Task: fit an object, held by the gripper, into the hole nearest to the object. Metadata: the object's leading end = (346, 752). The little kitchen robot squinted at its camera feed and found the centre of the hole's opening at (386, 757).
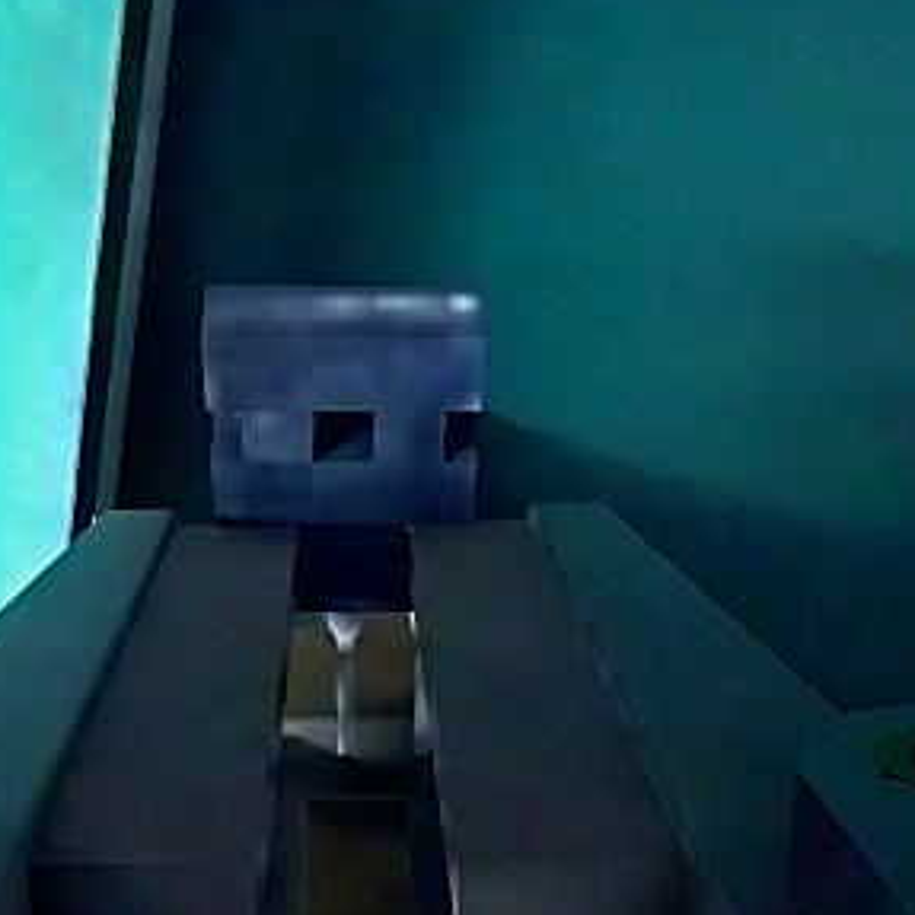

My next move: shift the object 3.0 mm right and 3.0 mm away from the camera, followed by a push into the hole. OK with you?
Not yet. Tilt the object's rear end 12 degrees away from the camera, pivoting on its leading end. Twist it 2 degrees clockwise, as seen from its rear end. Then make that move, and push it straight in.

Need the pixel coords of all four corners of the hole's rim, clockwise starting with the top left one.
(260, 721), (519, 723), (521, 795), (248, 792)

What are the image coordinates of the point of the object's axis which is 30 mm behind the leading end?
(344, 408)

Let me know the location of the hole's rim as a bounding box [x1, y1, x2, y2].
[248, 721, 521, 795]

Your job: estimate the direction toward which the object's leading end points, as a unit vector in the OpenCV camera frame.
[0.01, 0.62, 0.78]

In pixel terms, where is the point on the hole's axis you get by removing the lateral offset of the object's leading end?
(386, 727)

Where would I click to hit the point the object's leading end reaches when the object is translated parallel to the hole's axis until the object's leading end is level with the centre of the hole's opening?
(347, 782)
